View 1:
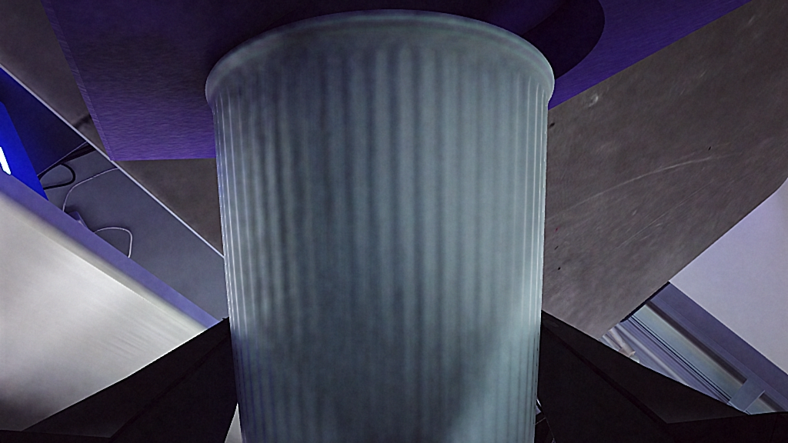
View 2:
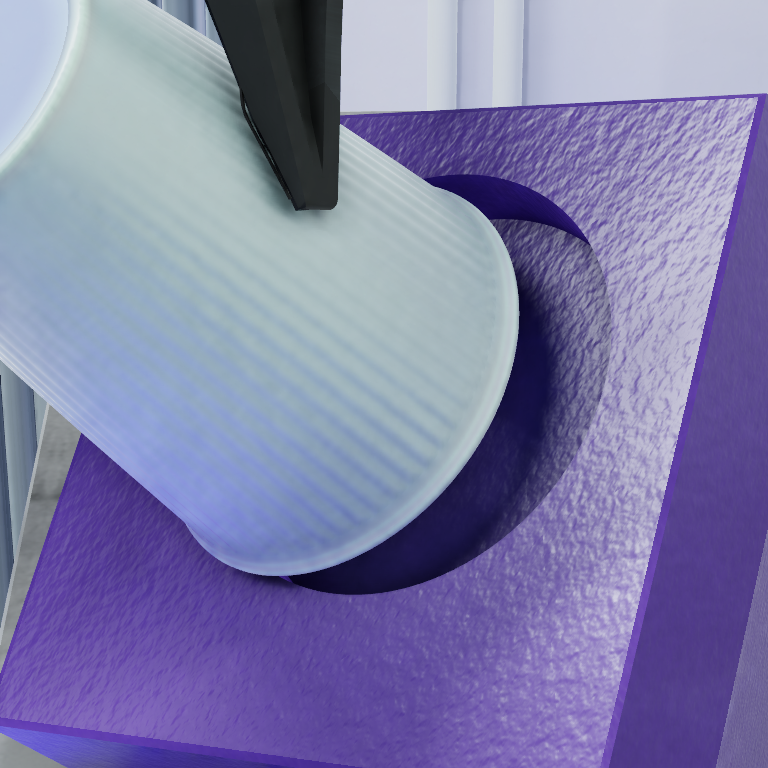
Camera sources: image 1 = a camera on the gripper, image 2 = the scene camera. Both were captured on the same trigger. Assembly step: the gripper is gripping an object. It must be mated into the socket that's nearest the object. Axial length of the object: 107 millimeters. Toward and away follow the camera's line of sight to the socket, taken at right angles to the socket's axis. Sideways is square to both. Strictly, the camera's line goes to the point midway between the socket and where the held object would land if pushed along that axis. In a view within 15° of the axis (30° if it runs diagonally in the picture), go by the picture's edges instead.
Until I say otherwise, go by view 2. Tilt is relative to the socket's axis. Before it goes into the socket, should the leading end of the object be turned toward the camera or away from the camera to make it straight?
away
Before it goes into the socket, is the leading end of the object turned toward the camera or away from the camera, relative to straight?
toward
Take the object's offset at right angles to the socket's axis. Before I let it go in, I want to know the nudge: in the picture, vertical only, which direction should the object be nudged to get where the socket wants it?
Up
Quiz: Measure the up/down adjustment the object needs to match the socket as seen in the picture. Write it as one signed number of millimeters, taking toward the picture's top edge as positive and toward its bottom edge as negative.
+8 mm
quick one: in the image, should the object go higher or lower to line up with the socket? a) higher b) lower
a
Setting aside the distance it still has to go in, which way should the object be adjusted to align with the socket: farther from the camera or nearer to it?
Nearer
